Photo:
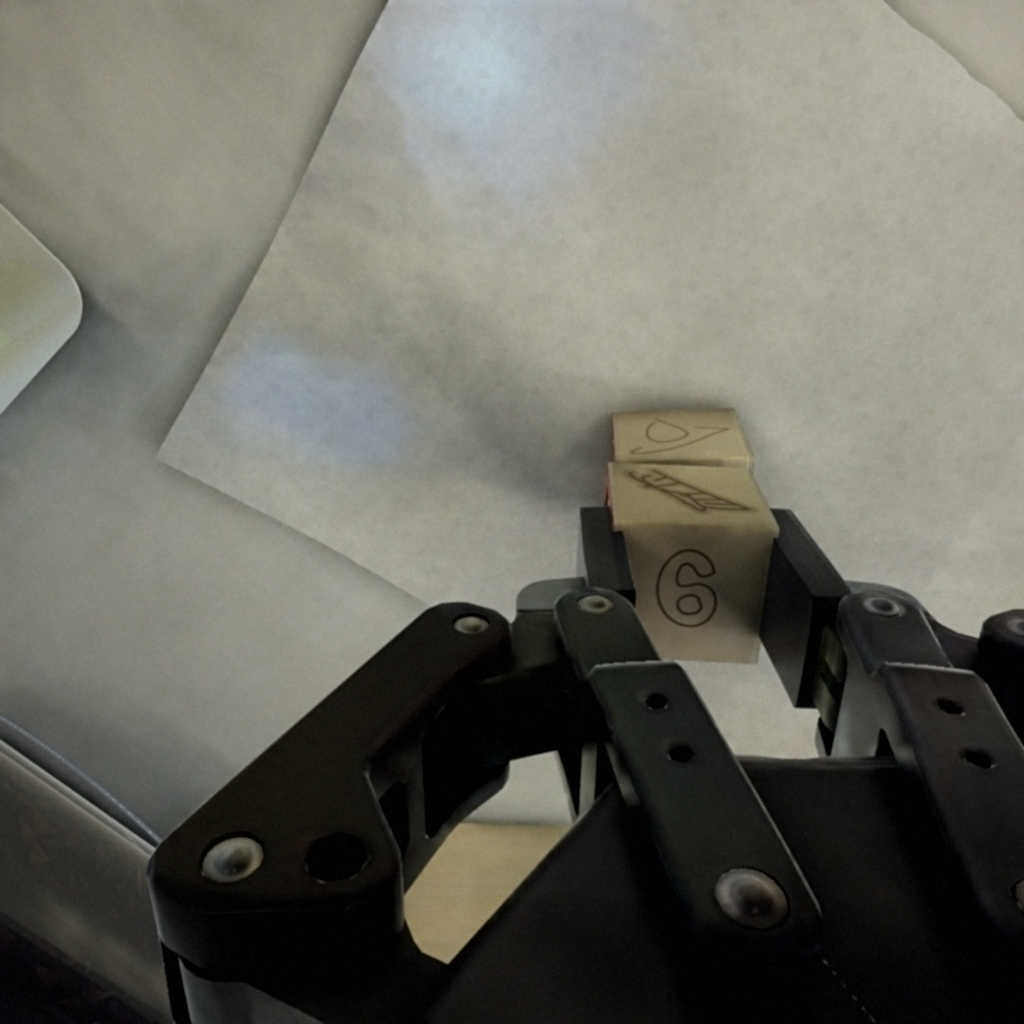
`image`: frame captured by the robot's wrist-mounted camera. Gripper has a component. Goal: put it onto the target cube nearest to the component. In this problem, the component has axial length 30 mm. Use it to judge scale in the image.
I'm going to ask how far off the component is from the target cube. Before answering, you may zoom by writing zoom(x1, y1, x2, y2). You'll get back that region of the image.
zoom(510, 330, 850, 670)
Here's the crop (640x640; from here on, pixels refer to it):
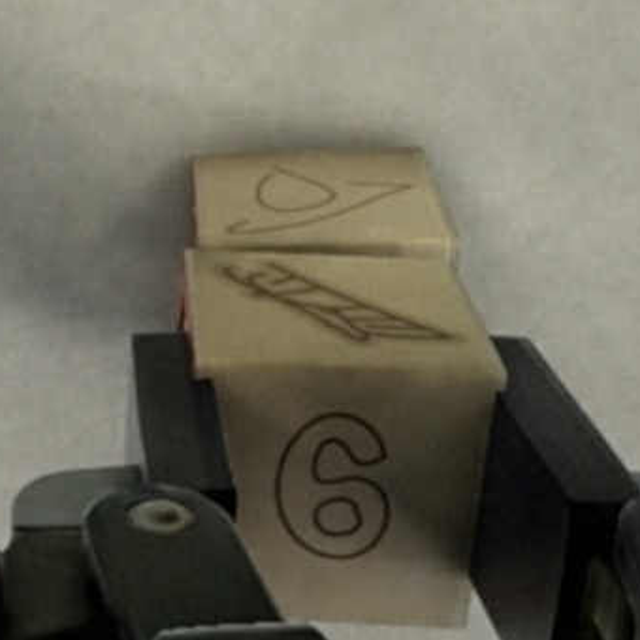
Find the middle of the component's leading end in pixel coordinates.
[302, 371]
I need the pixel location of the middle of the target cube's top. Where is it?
[324, 355]
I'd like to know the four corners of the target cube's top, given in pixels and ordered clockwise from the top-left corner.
[197, 246], [460, 238], [444, 459], [200, 463]
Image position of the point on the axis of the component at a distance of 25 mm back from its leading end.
[328, 478]
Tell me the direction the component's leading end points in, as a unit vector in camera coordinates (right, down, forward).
[0.06, -0.42, 0.91]
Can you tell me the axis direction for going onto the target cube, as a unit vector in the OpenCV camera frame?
[0.08, -0.48, 0.88]
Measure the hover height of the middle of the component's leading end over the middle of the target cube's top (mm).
5.6 mm
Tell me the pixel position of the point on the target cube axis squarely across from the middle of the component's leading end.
[329, 379]
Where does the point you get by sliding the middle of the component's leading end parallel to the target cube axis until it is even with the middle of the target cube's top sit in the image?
[298, 348]
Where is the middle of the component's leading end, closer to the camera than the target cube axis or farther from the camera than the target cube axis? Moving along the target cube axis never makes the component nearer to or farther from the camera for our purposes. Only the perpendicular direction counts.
Closer
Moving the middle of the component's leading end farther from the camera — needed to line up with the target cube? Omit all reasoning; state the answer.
Yes
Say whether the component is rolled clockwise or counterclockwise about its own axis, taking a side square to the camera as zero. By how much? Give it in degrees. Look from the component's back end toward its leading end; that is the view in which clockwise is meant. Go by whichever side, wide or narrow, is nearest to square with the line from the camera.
Clockwise, 18 degrees
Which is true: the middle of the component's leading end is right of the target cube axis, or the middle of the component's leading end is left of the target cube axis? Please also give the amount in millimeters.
Left, 2.8 mm
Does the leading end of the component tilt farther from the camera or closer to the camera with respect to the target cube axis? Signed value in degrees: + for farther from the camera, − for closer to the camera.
3
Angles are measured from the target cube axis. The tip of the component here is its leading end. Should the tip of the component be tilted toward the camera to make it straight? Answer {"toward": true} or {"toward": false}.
{"toward": true}
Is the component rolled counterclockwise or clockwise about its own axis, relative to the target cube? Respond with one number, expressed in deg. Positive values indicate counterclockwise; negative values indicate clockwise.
-5
